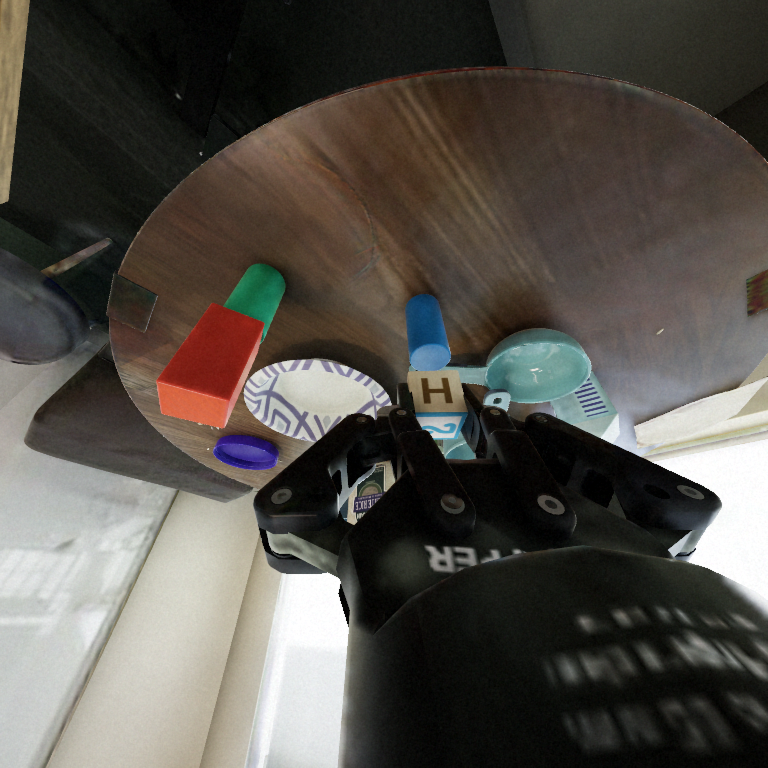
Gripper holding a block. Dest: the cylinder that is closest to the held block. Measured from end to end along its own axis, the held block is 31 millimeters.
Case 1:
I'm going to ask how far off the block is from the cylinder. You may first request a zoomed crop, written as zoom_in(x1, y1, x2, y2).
zoom_in(340, 300, 490, 450)
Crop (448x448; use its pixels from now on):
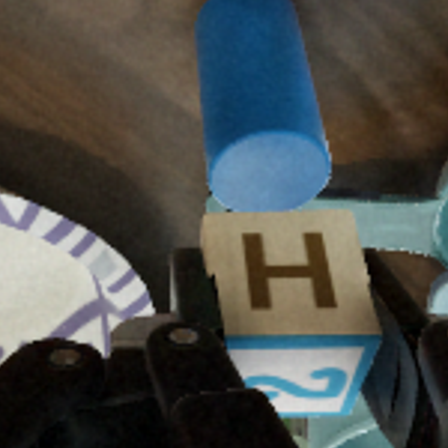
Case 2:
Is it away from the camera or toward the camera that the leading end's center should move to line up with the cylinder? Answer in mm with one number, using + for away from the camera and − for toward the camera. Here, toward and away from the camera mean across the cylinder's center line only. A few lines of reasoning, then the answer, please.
Leading end at [268, 254], cylinder at [269, 177]
Gap along the axis ≈ 25.6 mm
Pushed straight on, it lands at [256, 169]
Its miss has a component of 9.9 px toward the camera
Scale that way ≈ 2.97 px/mm
Offset = 9.9 / 2.97 = 3.3 mm
Final answer: +3.3
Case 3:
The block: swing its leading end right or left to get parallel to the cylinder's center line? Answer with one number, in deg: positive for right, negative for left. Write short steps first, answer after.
Leading end at [268, 254]
30 mm back along its center line: [287, 377]
If it were straight, that would be at [286, 376]
The difference has a component of 0.5 px right
At about 5.34 px/mm, that's 0.5 / 5.34 = 0.1 mm
Its tail end leans asin(0.1 / 30) = 0° that way
Final answer: 0
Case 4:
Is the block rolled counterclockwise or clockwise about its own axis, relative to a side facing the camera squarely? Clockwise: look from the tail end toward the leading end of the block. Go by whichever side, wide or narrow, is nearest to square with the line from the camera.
clockwise
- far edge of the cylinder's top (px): [274, 217]
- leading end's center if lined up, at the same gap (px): [282, 261]
